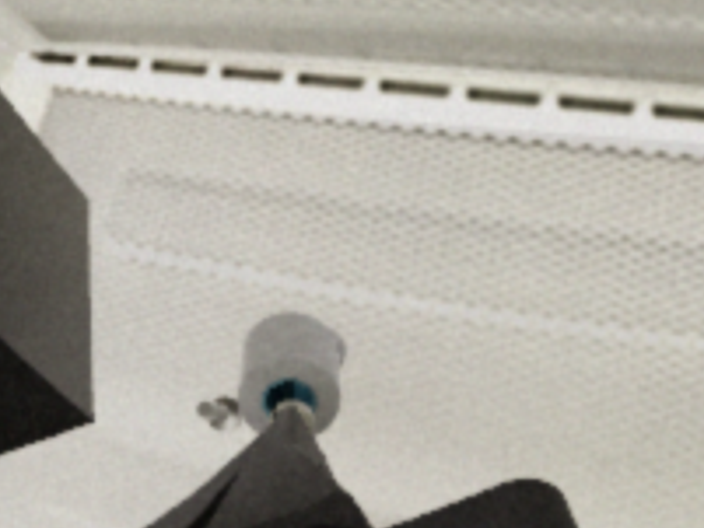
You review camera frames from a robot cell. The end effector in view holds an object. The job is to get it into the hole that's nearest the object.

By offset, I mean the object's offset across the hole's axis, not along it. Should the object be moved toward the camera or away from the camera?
away from the camera

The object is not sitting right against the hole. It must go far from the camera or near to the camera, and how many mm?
Far from the camera, by 2.7 mm.

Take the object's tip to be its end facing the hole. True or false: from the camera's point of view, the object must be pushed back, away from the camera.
True
